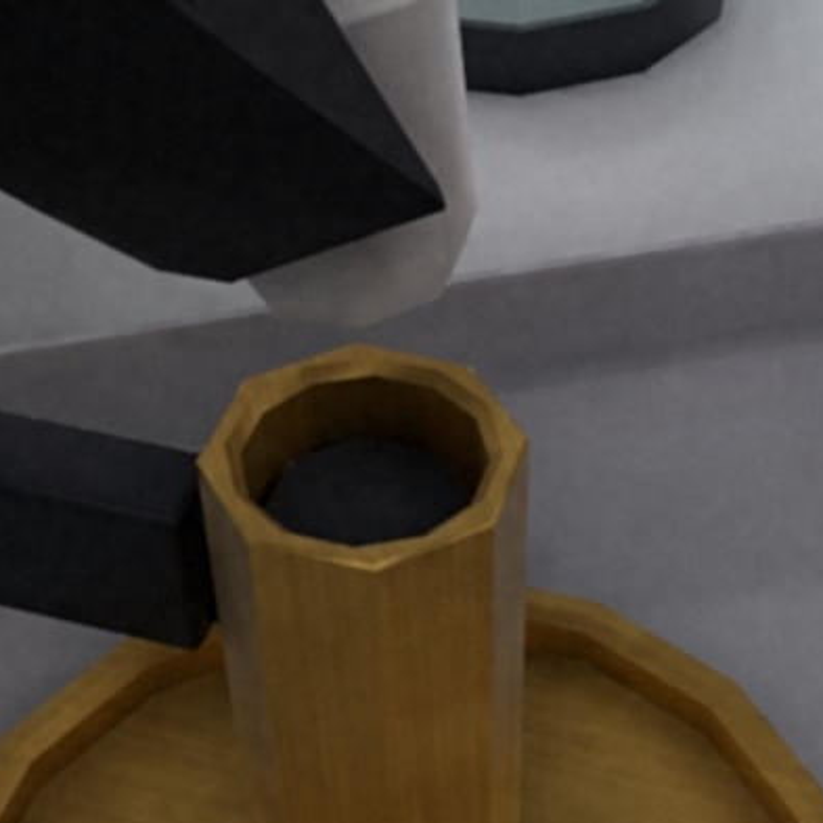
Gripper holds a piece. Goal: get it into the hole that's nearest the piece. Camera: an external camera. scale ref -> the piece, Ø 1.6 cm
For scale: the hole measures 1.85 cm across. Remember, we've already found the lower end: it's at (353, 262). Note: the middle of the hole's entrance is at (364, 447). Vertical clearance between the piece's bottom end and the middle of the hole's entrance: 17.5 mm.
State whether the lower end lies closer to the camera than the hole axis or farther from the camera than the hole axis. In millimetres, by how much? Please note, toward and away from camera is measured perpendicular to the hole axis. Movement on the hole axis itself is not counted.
closer, 0.4 mm
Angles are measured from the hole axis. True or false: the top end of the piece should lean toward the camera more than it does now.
True
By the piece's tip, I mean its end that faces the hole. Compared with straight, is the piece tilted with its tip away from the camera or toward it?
It's tilted with its tip toward the camera.
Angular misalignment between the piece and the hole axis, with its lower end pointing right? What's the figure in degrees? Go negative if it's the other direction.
5
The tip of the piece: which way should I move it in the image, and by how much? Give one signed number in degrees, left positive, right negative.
5°
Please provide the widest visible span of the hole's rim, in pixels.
258 px
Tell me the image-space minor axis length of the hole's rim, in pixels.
176 px
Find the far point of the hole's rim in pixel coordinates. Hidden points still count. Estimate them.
(359, 362)
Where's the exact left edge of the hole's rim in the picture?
(233, 454)
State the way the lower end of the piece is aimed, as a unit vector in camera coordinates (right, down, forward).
[0.06, 0.69, 0.72]
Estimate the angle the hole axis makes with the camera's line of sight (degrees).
47 degrees
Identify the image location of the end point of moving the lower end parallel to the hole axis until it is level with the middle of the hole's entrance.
(364, 451)
